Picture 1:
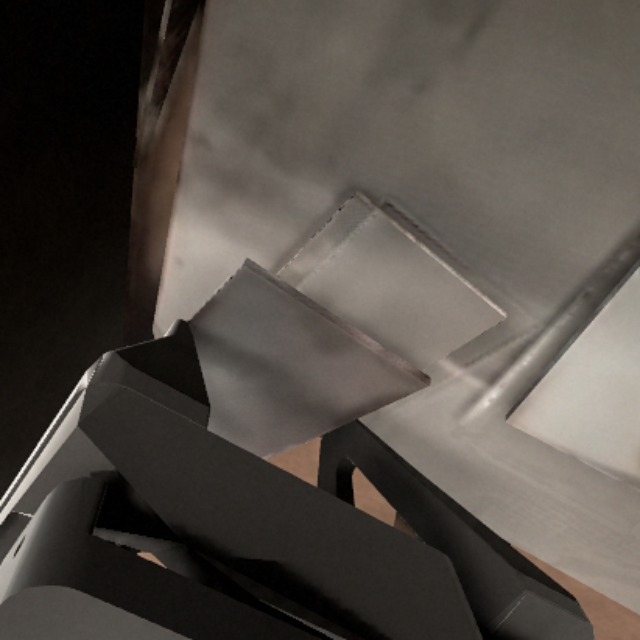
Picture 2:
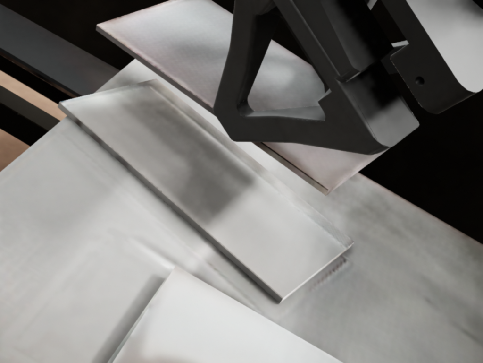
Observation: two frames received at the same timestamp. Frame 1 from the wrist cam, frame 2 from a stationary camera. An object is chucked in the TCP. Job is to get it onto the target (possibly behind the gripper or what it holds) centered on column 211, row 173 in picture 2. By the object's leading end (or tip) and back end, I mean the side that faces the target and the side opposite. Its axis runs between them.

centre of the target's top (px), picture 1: (325, 340)
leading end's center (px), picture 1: (241, 388)
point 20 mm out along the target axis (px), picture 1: (308, 378)
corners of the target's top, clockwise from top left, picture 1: (355, 192), (508, 318), (304, 445), (200, 354)
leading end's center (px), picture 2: (252, 82)
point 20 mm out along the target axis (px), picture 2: (232, 134)
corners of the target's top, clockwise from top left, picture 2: (58, 101), (156, 78), (355, 241), (283, 299)
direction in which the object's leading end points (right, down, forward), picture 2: [-0.25, 0.73, 0.63]
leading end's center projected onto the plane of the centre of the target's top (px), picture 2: (216, 149)
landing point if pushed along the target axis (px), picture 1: (279, 324)
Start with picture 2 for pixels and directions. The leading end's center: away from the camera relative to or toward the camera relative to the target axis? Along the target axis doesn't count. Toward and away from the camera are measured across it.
away
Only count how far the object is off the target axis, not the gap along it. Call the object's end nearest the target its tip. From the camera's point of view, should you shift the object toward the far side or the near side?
The near side
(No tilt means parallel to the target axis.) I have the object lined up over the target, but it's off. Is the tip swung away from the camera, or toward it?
Away from the camera.
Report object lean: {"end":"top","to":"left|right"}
{"end":"top","to":"left"}
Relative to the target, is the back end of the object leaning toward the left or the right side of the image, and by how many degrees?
Toward the left side, 9.0 degrees
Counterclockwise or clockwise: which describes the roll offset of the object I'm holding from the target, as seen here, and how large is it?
Clockwise, 1.5°.
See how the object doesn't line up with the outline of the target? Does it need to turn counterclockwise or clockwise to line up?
counterclockwise
